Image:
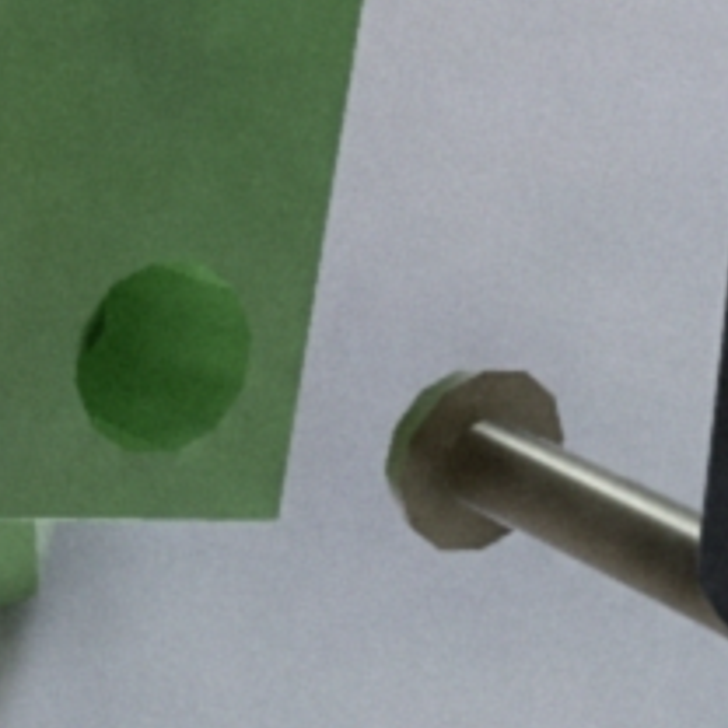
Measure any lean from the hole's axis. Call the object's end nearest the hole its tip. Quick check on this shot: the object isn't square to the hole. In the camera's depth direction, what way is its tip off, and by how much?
Toward the camera, 3°

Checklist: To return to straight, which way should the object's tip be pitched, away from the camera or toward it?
The tip should be pitched 3° away from the camera.

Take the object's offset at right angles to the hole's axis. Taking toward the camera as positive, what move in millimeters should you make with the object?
-1 mm

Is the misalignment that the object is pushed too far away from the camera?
No

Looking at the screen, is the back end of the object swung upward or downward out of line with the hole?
downward

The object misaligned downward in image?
No

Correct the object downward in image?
Yes

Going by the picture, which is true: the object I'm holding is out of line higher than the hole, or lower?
higher
